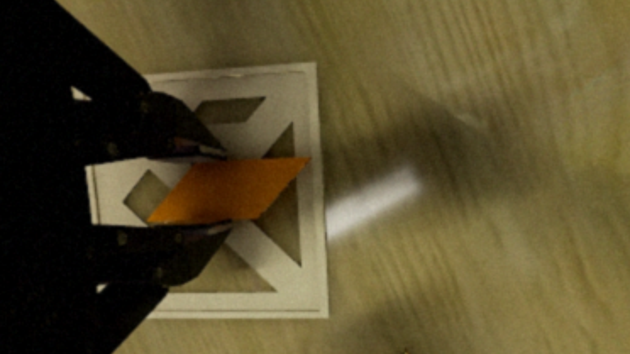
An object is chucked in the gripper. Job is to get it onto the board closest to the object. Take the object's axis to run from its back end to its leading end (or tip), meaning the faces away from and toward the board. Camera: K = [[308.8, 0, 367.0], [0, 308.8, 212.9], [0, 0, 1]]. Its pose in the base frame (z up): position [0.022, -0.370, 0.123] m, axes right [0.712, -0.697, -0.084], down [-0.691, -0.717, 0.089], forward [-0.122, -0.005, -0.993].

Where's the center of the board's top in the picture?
[202, 198]

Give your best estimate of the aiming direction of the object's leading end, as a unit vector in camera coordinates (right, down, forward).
[0.08, -0.10, 0.99]

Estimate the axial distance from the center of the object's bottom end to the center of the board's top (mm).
3.0

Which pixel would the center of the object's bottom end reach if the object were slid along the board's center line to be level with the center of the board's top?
[231, 190]

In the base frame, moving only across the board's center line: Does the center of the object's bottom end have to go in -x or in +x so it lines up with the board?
-x

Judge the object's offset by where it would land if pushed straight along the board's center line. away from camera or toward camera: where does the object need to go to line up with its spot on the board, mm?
away from camera, 16.2 mm

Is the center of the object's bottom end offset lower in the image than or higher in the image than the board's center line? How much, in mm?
3.9 mm higher

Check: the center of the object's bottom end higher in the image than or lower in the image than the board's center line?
higher

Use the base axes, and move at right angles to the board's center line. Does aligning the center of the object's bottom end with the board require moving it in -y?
no

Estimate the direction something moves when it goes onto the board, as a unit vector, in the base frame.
[0.00, 0.00, -1.00]

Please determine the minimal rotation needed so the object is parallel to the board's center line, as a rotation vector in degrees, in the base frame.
[-1, 0, 0]

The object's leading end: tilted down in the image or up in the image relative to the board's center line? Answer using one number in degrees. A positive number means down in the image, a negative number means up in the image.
-0.5
